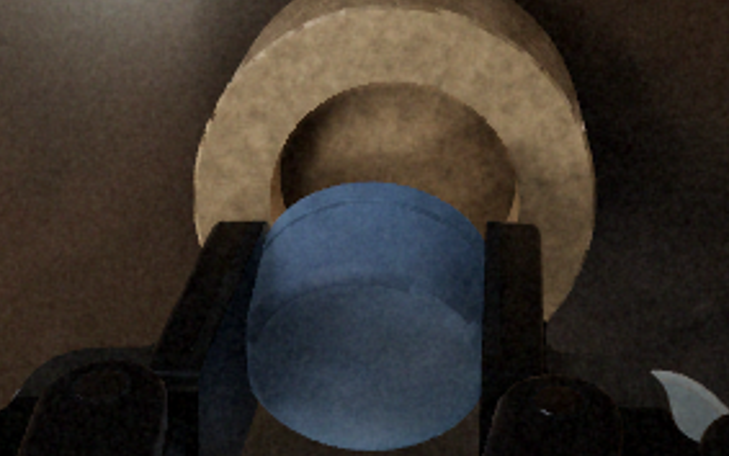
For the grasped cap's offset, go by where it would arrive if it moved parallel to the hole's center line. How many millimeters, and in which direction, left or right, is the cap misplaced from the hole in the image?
1.0 mm, left

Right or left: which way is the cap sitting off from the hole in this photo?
left

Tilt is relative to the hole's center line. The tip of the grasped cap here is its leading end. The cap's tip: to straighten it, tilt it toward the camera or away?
Away, by 17°.

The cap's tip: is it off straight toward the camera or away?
Toward, by 17°.

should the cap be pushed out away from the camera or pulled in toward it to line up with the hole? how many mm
pulled in toward the camera, 1.9 mm
